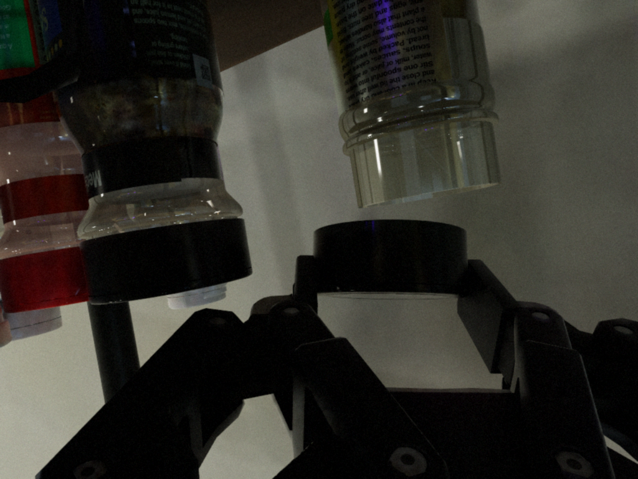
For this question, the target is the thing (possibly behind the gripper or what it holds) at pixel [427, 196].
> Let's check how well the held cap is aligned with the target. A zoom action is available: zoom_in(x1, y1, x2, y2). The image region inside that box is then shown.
zoom_in(200, 30, 570, 400)
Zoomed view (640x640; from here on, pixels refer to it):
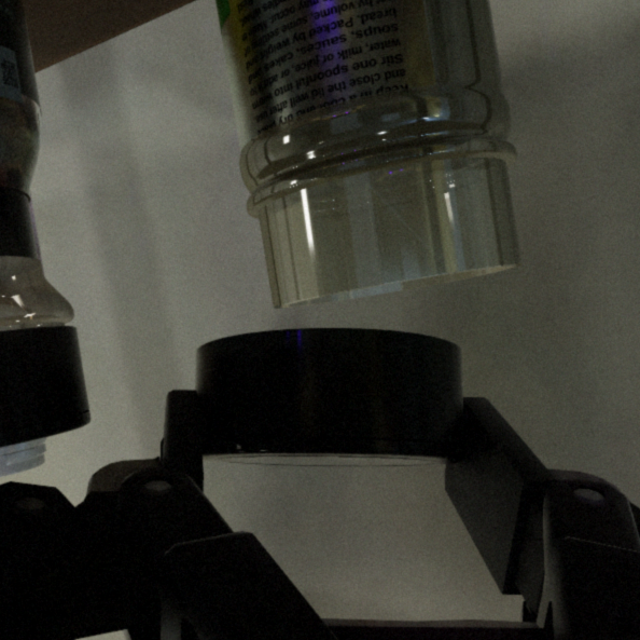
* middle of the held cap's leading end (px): [325, 354]
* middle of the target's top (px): [393, 288]
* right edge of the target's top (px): [514, 267]
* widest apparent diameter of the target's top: 238 px
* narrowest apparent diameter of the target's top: 10 px
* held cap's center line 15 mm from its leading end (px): [325, 426]
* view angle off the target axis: 87.8°
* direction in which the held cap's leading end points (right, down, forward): [0.02, -0.99, 0.16]
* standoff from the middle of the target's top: 11.3 mm
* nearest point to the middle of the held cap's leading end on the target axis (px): [402, 341]
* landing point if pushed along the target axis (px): [316, 300]
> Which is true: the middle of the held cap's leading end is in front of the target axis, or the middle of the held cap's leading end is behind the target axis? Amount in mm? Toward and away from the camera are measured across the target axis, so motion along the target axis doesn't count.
Can't tell exactly from this view: somewhere between 16.0 mm in front and 1.0 mm in front. A closer look or another angle would help.
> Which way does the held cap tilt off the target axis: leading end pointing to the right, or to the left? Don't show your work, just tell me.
right
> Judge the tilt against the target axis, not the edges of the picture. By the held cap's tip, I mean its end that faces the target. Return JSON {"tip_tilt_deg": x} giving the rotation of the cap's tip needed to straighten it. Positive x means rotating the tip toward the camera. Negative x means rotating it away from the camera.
{"tip_tilt_deg": 12.0}
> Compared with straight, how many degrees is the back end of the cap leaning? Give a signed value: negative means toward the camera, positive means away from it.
-12.0°
